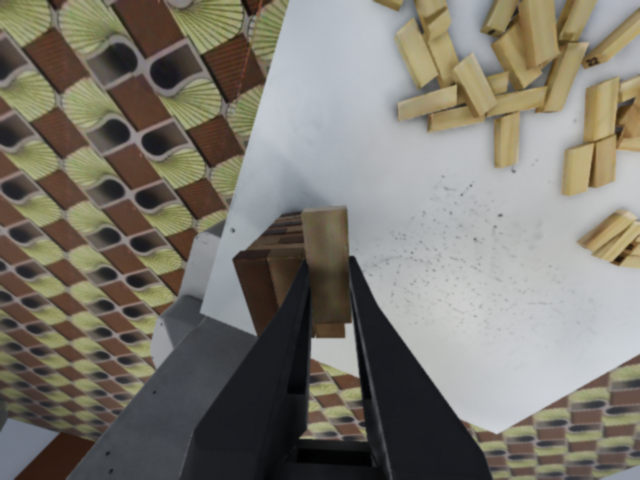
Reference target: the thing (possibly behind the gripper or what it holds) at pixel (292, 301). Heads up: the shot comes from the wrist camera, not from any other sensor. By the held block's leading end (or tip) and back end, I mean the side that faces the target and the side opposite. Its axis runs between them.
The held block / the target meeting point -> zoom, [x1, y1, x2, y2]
[120, 90, 480, 450]
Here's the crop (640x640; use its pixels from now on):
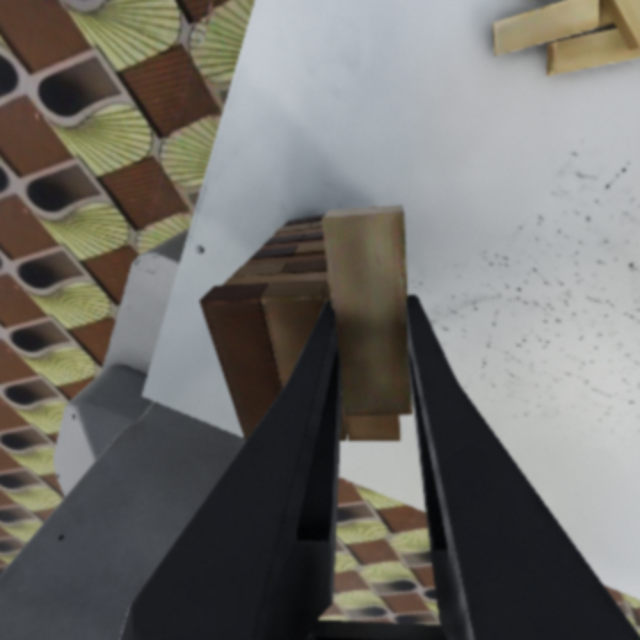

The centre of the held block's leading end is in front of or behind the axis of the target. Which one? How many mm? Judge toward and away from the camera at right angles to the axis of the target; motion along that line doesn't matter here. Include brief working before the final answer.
Leading end at x=372, y=307, target at x=306, y=375
Gap along the axis ≈ 5.4 mm
Pushed straight on, it lands at x=373, y=300
Its miss has a component of 86.3 px toward the viewer
Scale that way ≈ 2.25 px/mm
Offset = 86.3 / 2.25 = 38.4 mm
Answer: 38.4 mm in front

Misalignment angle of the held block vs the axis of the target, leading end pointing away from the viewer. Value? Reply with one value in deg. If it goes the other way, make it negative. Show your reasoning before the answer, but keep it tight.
If it were straight, the held block would be seen about 30° from end-on
It's seen about 26° from end-on
Its back end leans 30 - 26 = 4° toward the viewer, so its leading end points away from the viewer
Answer: +4

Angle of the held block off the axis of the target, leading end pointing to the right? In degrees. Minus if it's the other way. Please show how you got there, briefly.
Leading end at x=372, y=307
10 mm back along its center line: x=372, y=322
If it were straight, that would be at x=372, y=324
The difference has a component of 0.6 px to the left
At about 3.27 px/mm, that's 0.6 / 3.27 = 0.2 mm
Its back end leans asin(0.2 / 10) = 1° that way, so its leading end points to the right
Answer: +1

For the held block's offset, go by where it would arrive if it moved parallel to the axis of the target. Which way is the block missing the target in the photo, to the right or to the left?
It's missing it to the right.

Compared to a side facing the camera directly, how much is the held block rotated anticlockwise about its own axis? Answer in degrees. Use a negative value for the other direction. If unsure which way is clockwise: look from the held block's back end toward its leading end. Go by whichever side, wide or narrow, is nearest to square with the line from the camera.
+7

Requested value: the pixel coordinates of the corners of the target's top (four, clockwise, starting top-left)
x=258, y=296, x=321, y=292, x=347, y=441, x=294, y=442

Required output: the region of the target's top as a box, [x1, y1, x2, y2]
[258, 292, 347, 442]

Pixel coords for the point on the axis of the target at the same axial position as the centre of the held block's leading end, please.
x=304, y=385
